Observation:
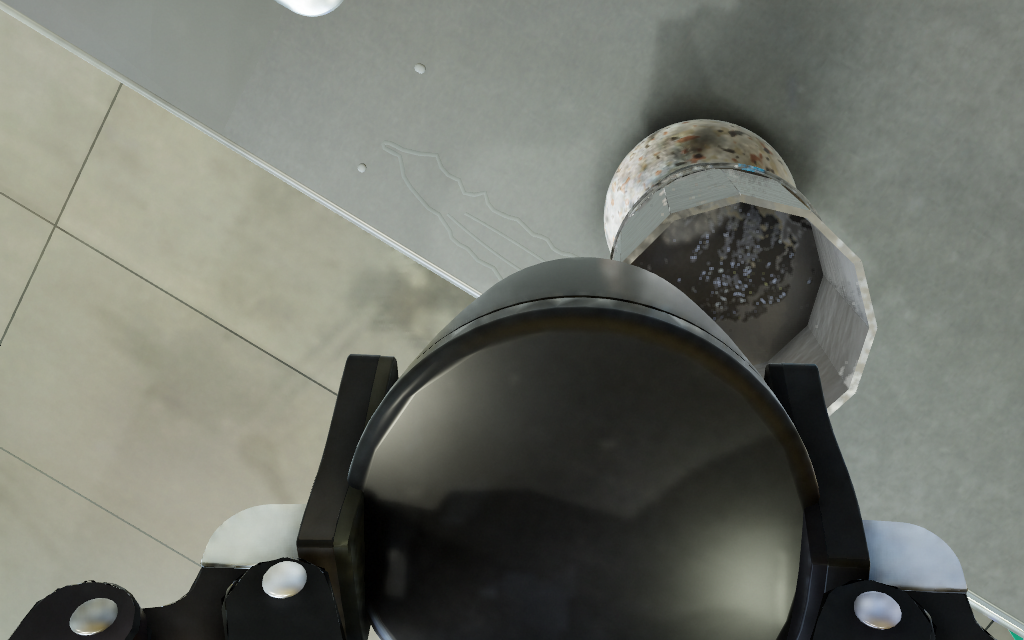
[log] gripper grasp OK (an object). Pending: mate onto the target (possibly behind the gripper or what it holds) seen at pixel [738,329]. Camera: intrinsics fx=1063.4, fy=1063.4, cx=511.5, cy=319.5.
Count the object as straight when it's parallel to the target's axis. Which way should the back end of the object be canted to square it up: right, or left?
It should be canted left.
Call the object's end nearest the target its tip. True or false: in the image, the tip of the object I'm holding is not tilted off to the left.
False
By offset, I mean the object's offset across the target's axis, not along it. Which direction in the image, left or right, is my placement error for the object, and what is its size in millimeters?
Left, 28.3 mm
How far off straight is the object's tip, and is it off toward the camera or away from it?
2°, toward the camera
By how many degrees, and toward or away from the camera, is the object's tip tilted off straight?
2 degrees, toward the camera.
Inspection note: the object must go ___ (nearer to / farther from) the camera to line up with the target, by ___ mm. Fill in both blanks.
Nearer to, 4.0 mm
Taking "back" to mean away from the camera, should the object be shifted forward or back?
forward
